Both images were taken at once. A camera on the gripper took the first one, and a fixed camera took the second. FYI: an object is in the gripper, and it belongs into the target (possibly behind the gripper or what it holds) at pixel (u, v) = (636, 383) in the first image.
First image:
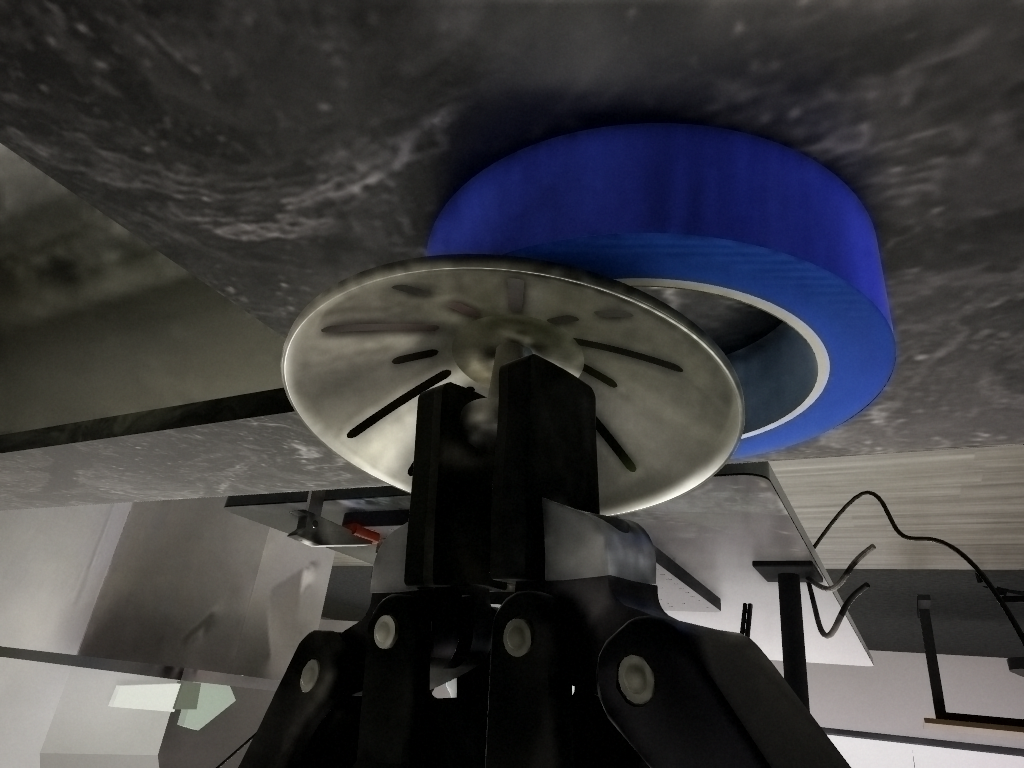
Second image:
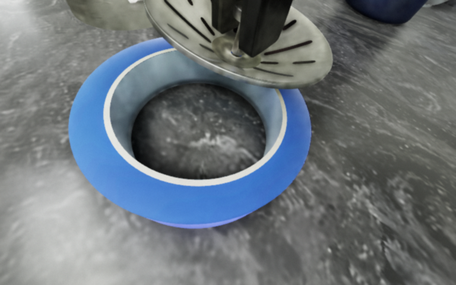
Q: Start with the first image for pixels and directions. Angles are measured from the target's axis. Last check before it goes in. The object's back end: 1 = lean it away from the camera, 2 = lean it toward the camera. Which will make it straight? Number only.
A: 1
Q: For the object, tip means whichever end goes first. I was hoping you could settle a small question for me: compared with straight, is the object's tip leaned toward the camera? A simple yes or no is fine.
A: No
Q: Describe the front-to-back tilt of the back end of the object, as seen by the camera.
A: Leaning toward the camera
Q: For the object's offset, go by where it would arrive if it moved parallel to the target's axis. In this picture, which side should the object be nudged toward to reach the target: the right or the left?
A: It should be nudged toward the right.
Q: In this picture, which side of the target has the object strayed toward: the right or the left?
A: It has strayed toward the left.
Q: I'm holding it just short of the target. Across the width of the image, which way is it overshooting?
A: To the left.
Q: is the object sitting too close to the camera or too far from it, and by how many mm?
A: too close to the camera, 20 mm
